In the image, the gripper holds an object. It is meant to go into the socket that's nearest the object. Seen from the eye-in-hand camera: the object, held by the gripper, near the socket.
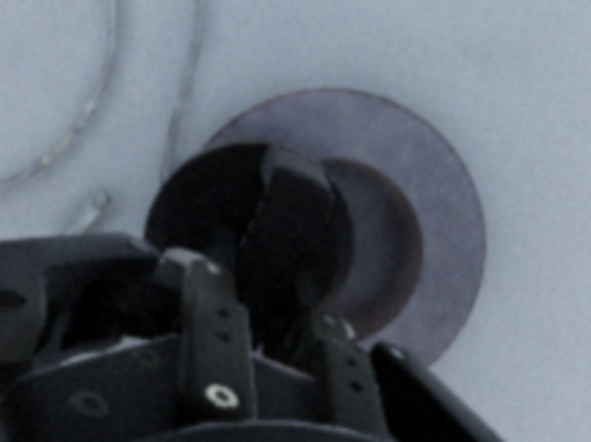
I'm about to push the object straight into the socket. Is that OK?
Not yet. Tilt the object's back end 11° toward the top of the picture, pivoting on its leading end. Move the object 30.6 mm to the right and 7.8 mm toward the bottom of the picture. Then push it straight in.
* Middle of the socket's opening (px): (326, 256)
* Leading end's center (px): (249, 239)
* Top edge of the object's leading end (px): (248, 135)
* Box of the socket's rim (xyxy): [228, 157, 423, 348]
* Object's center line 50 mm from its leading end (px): (250, 289)
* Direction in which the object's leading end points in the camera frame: [-0.03, -0.38, 0.92]
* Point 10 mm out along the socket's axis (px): (329, 260)
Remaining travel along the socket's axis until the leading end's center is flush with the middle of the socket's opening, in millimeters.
Can't tell exactly when looking along the axis: roughly 4 to 28 mm. A look from the side would help.
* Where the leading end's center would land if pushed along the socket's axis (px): (249, 237)
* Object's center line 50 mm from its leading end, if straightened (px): (248, 257)
